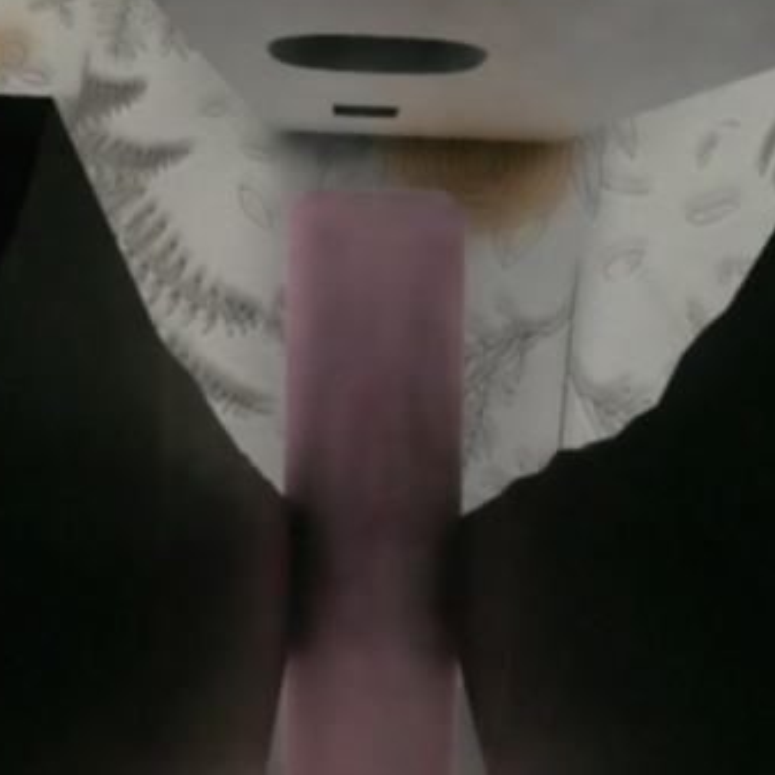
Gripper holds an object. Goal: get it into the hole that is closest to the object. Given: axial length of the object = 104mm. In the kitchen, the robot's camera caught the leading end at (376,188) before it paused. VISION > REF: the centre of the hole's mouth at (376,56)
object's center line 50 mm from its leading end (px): (370,559)
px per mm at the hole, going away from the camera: 2.1
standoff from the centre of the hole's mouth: 16 mm
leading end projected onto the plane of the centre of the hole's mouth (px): (382,60)
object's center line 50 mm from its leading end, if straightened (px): (357,573)
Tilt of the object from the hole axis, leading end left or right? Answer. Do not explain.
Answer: left
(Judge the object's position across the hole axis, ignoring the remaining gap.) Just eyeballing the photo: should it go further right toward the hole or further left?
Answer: It should go further left.
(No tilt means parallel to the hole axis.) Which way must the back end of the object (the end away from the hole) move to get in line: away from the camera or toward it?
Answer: Toward it
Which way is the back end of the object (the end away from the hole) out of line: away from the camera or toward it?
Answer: Away from the camera
